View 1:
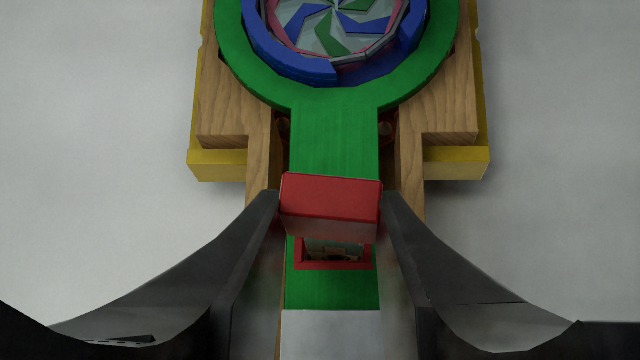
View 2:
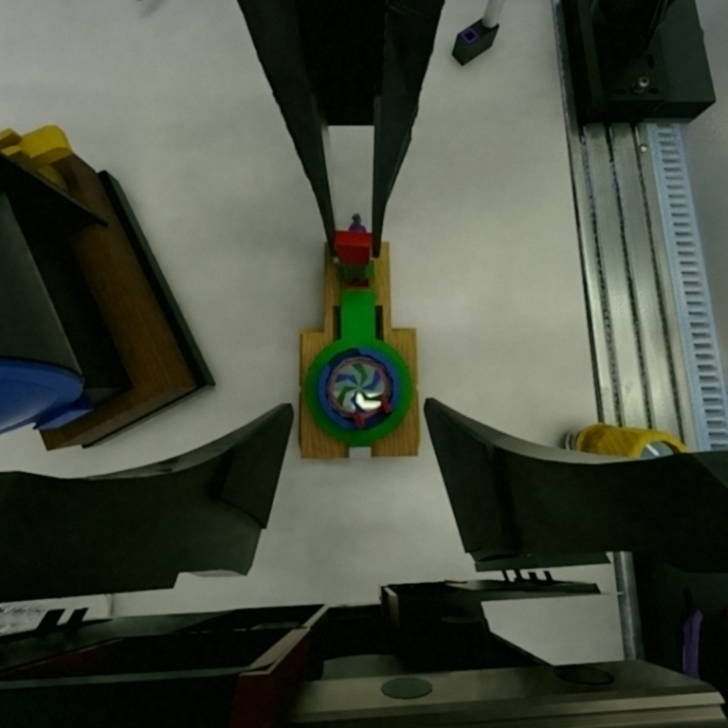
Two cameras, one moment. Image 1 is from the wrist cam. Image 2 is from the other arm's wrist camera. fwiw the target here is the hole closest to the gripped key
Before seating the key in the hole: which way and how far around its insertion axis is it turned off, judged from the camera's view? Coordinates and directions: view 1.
clockwise 6°

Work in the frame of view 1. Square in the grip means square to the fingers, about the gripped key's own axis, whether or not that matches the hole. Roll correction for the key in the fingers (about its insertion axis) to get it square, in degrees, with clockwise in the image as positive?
-5°

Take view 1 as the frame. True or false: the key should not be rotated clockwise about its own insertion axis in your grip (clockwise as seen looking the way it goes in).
True

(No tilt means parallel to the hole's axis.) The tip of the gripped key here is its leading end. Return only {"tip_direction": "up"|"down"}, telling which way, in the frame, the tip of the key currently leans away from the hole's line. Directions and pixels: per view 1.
{"tip_direction": "up"}

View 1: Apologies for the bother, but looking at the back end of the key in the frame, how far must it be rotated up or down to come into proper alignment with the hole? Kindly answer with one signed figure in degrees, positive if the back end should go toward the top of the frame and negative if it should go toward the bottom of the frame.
+2°

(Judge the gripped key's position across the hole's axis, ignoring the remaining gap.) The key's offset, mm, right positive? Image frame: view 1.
1 mm
